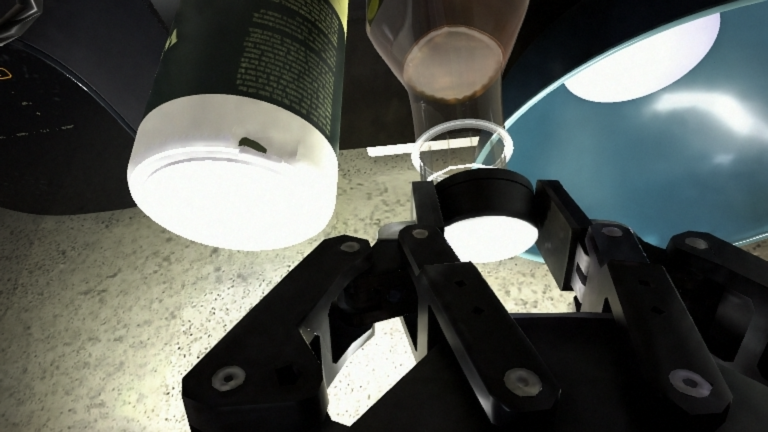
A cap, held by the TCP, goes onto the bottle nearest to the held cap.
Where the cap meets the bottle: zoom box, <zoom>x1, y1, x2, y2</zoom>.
<zoom>370, 90, 550, 270</zoom>
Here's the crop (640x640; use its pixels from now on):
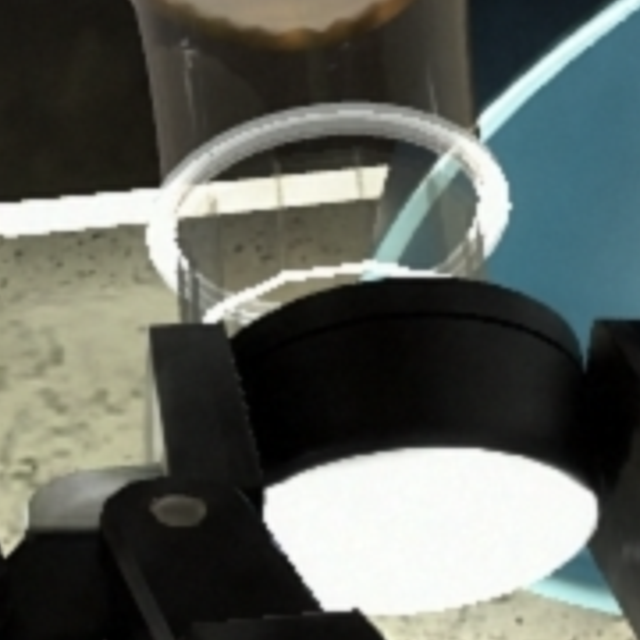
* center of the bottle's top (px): (337, 353)
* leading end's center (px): (386, 382)
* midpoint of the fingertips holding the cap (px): (393, 409)
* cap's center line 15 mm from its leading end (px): (403, 511)
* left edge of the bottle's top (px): (182, 371)
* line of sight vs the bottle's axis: 58°
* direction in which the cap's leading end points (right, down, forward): [-0.01, -0.86, 0.51]
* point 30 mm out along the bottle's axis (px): (364, 615)
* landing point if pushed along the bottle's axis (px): (381, 339)

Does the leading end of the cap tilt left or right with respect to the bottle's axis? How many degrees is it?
left, 1°

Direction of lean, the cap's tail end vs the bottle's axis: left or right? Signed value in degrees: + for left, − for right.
-1

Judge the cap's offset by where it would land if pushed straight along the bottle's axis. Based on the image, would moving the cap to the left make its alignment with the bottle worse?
No
